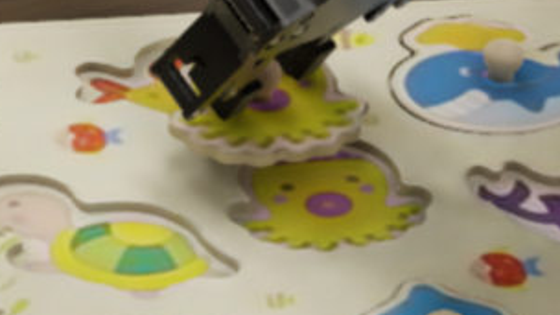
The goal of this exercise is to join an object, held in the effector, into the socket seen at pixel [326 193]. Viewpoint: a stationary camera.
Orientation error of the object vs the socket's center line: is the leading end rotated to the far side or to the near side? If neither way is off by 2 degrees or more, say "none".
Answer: Far side
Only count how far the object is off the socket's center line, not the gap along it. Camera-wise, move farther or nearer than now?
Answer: Nearer
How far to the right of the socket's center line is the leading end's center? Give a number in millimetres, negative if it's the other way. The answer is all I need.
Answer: -20.4
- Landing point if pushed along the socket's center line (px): (261,145)
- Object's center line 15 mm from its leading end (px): (267,68)
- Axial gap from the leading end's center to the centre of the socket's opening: 12.6 mm
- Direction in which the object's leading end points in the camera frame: [-0.07, 0.71, 0.70]
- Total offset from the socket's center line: 29.9 mm
